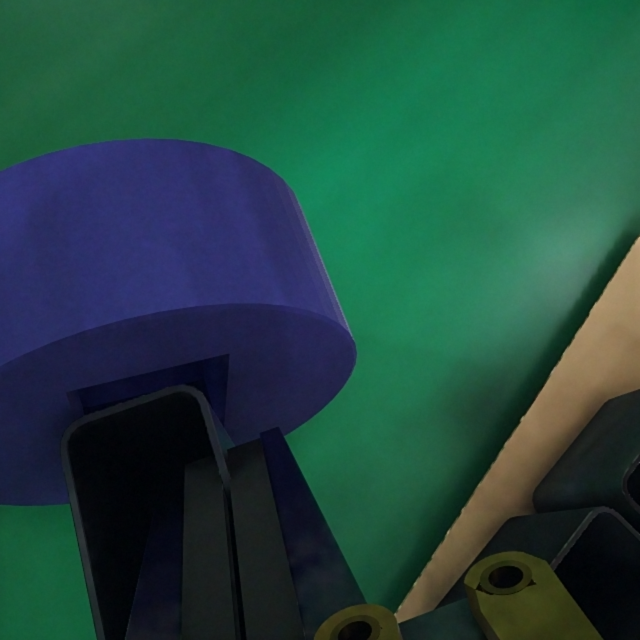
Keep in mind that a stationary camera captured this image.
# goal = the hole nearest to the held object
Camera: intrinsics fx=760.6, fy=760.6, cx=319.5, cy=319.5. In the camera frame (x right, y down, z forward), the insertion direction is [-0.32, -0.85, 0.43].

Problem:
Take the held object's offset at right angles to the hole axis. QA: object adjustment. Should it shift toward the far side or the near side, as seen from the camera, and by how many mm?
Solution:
Near side, 3.2 mm
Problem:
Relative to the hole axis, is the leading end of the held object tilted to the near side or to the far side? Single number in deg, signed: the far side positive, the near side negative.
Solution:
-1
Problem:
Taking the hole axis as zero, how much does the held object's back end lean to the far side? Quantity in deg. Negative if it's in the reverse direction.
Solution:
1
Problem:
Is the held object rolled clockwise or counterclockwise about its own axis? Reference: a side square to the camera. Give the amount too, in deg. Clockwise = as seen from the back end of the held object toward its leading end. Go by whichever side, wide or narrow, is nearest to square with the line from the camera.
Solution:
Counterclockwise, 10°
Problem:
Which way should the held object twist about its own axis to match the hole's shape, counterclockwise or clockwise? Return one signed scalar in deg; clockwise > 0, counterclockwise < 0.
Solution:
12
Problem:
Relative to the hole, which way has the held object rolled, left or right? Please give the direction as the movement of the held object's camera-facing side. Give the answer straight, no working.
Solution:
Left
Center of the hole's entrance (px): (156, 422)
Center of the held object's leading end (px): (159, 435)
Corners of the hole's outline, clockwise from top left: (65, 392), (229, 353), (222, 444), (97, 478)
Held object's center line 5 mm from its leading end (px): (165, 455)
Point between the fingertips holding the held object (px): (238, 496)
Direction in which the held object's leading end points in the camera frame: [-0.32, -0.85, 0.41]
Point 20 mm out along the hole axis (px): (177, 505)
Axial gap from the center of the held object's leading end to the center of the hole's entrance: 2.0 mm
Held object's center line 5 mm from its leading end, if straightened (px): (164, 455)
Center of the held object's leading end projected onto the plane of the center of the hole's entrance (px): (157, 427)
